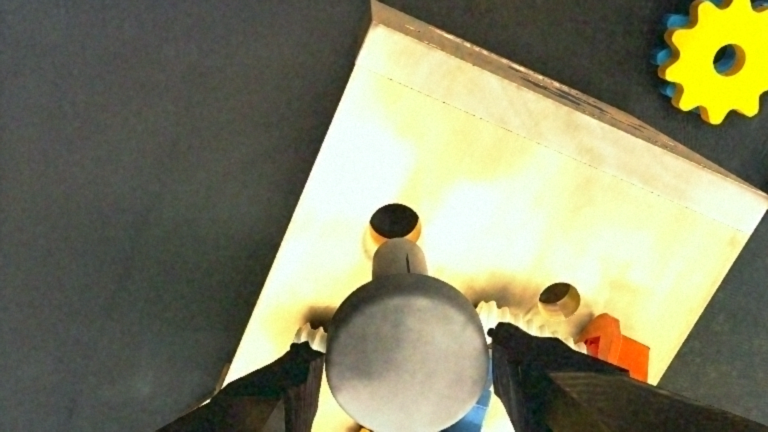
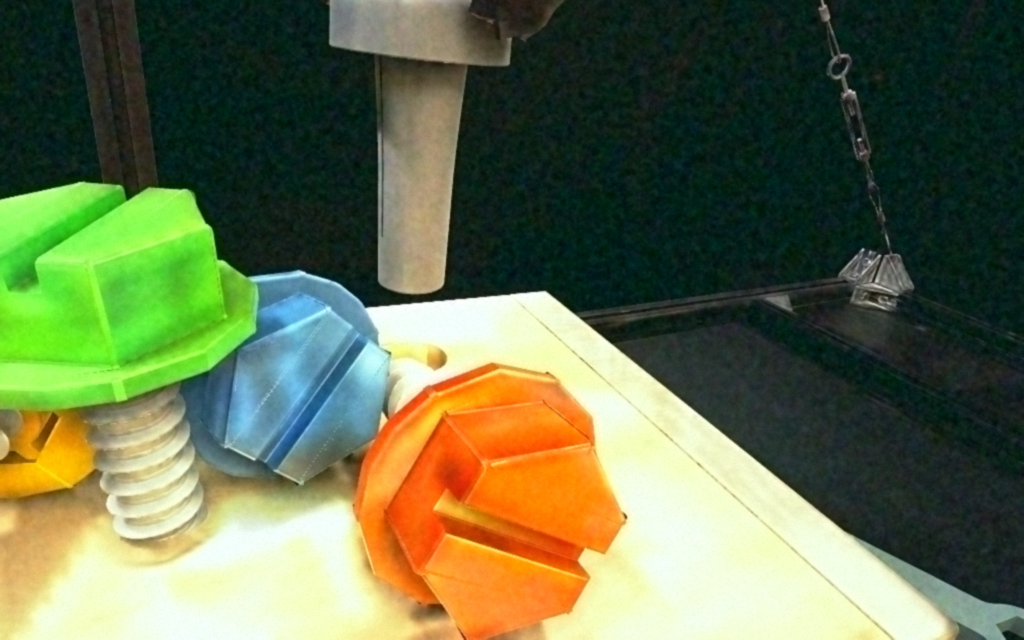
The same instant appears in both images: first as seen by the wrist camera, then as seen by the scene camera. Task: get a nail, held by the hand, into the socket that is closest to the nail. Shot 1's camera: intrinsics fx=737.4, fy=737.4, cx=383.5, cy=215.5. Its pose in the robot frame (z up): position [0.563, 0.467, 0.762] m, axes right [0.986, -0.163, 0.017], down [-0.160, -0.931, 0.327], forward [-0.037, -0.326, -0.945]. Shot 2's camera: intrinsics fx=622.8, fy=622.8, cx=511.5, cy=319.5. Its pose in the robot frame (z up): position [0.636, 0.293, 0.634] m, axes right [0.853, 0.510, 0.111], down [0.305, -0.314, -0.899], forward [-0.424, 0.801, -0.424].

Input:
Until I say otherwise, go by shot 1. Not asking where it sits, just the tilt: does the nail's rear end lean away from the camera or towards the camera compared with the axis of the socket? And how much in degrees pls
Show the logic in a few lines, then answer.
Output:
If it were straight, the nail would be seen about 23° from end-on
It's seen about 22° from end-on
Its rear end leans 23 - 22 = 1° towards the camera, so its leading end points away from the camera
So: 1° towards

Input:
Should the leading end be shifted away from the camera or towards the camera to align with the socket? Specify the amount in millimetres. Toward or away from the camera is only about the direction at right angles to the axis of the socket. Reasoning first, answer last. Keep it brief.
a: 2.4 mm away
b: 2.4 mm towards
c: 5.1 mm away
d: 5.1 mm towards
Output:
Shot 1: leading end at (399, 262), socket at (394, 228)
Shot 2: leading end at (411, 282), socket at (413, 356)
Let g be the gap along the axis, d the offset away from shot 1's camera, and s the offset to the right in shot 1
s ≈ 0.3 mm
In shot 1 it looks 8.9 mm out along the axis: 0.34 g + 0.94 d = 8.9
In shot 2 it looks 16.0 mm out along the axis: 0.87 g - 0.36 d - 0.32 s = 16.0
Solving: g = 19.5 mm, d = 2.4 mm
So: b
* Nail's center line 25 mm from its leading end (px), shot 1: (402, 303)
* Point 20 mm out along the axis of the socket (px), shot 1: (397, 254)
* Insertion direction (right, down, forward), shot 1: [-0.02, -0.33, 0.94]
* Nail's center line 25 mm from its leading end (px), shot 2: (416, 165)
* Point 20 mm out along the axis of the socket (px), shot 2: (417, 276)
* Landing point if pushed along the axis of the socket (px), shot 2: (407, 360)
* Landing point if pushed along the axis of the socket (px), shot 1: (396, 236)

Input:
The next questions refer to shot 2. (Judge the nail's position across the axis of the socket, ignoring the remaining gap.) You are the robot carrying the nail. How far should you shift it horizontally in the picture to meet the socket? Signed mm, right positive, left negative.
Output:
+1.4 mm

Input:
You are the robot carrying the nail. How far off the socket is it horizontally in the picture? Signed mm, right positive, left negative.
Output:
-1.4 mm
